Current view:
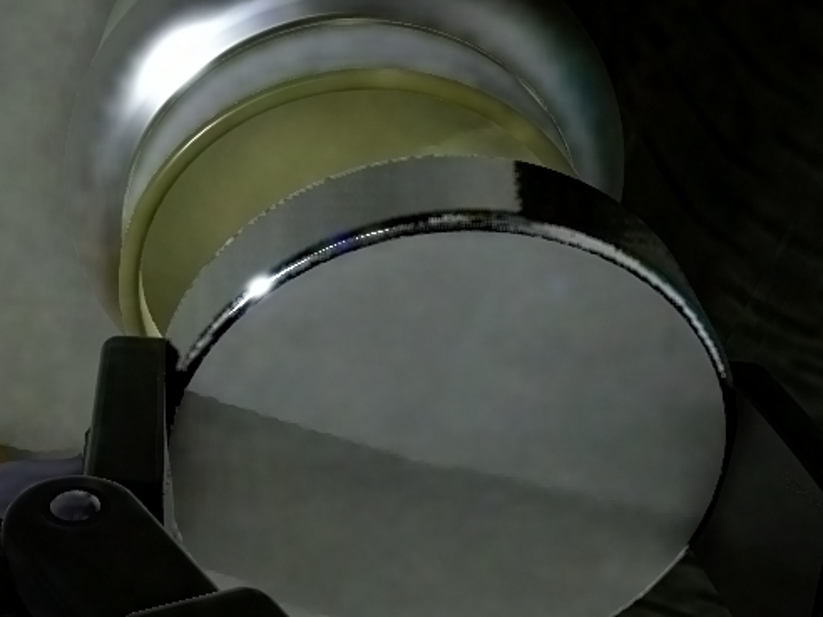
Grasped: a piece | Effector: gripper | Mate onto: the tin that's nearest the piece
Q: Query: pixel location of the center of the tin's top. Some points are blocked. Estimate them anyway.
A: (359, 294)
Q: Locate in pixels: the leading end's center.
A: (428, 396)
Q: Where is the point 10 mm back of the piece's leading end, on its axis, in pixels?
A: (440, 450)
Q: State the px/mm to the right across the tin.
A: 7.9
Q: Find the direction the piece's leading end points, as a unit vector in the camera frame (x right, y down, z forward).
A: [-0.02, -0.53, 0.85]
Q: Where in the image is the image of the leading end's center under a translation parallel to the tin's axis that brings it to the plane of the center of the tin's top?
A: (411, 312)
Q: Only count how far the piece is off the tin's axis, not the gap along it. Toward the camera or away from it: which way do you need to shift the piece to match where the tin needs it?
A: Toward
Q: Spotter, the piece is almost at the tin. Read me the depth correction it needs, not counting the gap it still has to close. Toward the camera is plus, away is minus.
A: +4 mm
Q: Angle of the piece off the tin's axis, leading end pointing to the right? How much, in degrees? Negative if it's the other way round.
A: 0
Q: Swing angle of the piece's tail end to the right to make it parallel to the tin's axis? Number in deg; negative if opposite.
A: 0
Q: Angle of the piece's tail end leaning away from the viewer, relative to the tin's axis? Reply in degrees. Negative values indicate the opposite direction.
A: 0
